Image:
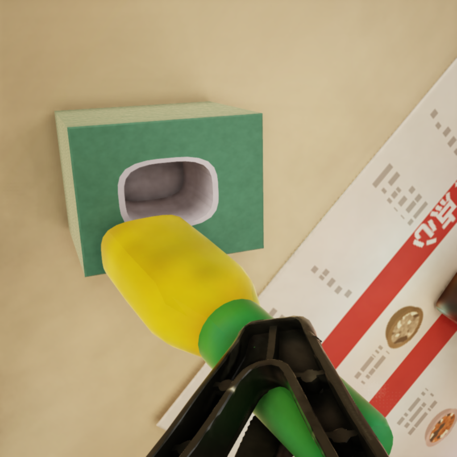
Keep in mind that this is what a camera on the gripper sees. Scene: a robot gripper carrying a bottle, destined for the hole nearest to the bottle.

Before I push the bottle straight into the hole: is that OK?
No. Swing the bottle's tail end 9° left and 6° up in the image, pivoting on its leading end. Shift the bottle 13.7 mm right and 11.0 mm up in the image. Then guide it straight in.

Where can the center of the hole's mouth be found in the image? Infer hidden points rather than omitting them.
x=170, y=194

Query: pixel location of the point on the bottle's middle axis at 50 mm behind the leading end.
x=220, y=322

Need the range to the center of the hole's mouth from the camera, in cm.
19.1 cm

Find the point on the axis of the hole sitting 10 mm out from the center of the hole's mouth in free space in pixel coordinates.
x=177, y=200

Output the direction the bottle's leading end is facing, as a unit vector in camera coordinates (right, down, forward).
[-0.50, -0.36, 0.79]

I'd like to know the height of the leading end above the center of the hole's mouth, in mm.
18.1 mm

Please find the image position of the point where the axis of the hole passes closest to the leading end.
x=184, y=206

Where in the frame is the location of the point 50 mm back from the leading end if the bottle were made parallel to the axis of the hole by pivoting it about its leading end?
x=190, y=310

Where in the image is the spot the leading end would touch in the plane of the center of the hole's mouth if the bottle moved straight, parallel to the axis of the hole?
x=132, y=228
